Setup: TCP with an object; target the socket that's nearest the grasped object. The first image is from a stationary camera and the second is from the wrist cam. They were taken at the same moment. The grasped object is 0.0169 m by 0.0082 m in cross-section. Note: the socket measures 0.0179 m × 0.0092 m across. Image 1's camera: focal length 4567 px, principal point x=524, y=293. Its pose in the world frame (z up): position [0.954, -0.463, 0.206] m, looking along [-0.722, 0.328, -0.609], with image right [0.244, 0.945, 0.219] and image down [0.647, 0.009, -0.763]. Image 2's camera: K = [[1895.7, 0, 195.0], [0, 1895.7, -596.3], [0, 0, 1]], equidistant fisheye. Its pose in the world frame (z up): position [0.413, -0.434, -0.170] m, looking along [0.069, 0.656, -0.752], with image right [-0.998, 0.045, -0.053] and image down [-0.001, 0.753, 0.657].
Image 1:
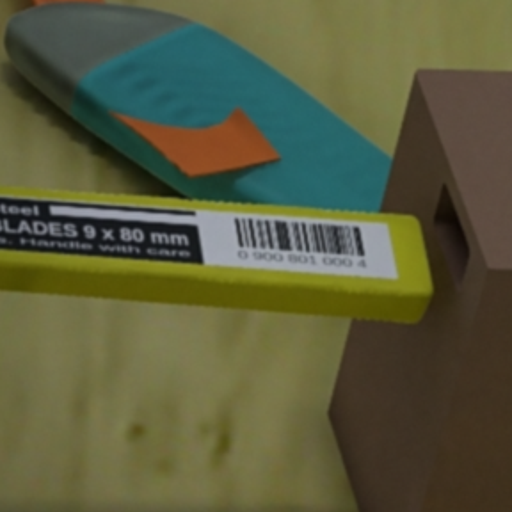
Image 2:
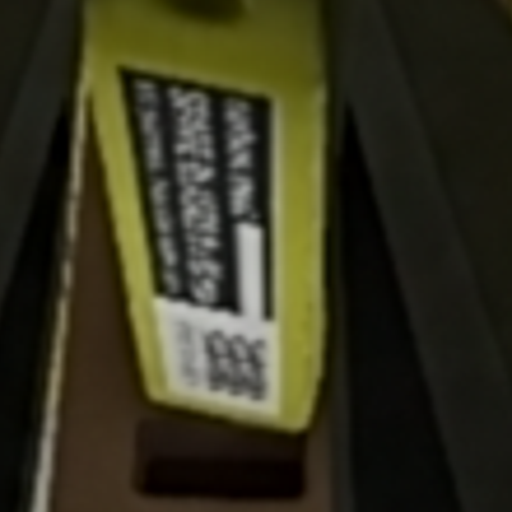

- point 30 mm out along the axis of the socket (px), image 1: x=269, y=234
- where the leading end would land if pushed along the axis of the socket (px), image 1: x=439, y=270
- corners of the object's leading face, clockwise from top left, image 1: x=420, y=213, x=437, y=295, x=421, y=326, x=405, y=244
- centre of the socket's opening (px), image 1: x=451, y=237
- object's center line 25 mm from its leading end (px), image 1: x=271, y=258
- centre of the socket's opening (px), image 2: x=219, y=459
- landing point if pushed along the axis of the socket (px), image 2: x=235, y=392
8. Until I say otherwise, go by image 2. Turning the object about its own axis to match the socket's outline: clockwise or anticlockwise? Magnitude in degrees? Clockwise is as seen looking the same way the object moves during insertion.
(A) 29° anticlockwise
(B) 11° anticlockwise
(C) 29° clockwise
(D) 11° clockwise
B
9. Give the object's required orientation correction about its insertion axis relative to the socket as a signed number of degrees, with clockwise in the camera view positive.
-11°
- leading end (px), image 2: x=234, y=383
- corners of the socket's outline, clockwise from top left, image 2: x=136, y=416, x=307, y=421, x=305, y=502, x=130, y=497
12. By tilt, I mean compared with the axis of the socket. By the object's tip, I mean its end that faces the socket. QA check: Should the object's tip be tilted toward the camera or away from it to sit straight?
The tip should be tilted 4° toward the camera.
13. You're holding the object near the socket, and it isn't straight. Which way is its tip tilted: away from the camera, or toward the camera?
away
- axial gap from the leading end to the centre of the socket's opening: 3.1 mm
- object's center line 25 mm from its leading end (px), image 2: x=230, y=313
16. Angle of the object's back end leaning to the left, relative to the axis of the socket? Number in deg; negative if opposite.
0
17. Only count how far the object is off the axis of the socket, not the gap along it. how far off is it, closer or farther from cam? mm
farther, 7.6 mm
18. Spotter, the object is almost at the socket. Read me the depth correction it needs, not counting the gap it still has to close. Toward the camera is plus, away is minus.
+7.6 mm
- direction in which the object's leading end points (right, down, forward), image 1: [0.93, 0.07, 0.36]
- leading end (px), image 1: x=421, y=269
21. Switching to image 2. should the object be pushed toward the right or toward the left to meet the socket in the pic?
toward the left
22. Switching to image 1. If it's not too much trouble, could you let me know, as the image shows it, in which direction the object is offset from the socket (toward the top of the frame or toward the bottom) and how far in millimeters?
Toward the bottom of the frame, 5.2 mm
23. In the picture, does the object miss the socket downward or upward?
It misses downward in the picture.
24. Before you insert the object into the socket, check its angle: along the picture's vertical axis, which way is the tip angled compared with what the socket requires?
Down
